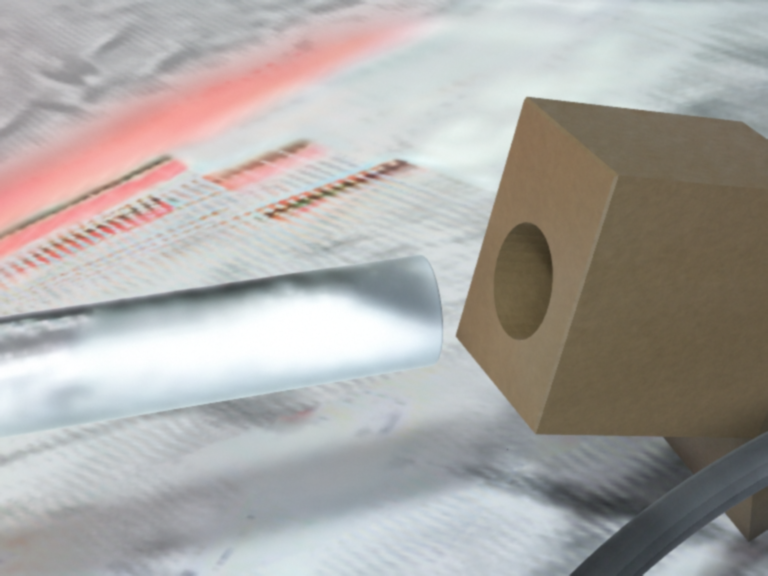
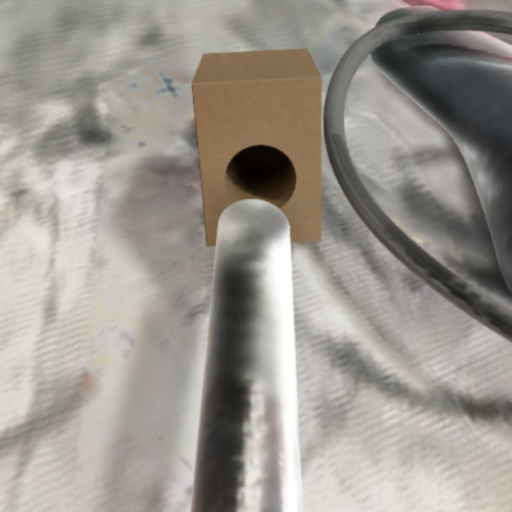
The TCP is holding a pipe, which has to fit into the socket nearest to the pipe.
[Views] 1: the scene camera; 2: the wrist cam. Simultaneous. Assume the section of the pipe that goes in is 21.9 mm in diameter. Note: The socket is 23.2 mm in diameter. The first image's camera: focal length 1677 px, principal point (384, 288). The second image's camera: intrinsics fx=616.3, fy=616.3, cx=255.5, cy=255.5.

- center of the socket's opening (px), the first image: (522, 281)
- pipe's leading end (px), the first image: (430, 309)
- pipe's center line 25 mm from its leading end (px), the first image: (307, 328)
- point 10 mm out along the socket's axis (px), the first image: (477, 278)
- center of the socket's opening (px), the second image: (260, 180)
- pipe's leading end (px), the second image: (253, 226)
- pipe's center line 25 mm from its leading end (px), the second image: (252, 284)
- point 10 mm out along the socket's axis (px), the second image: (260, 191)
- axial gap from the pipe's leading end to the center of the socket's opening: 16.8 mm
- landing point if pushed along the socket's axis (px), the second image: (253, 205)
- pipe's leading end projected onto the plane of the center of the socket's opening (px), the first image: (505, 313)
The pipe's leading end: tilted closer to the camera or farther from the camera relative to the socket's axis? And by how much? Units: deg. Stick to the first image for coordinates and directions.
8 deg closer
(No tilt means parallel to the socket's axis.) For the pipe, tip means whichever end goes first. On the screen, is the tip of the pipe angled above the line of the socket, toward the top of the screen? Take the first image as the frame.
Yes
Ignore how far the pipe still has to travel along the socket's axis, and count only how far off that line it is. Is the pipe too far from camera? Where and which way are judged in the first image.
Yes
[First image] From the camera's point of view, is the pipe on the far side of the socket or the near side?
The far side
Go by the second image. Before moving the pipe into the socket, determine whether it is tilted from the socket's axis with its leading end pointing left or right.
right
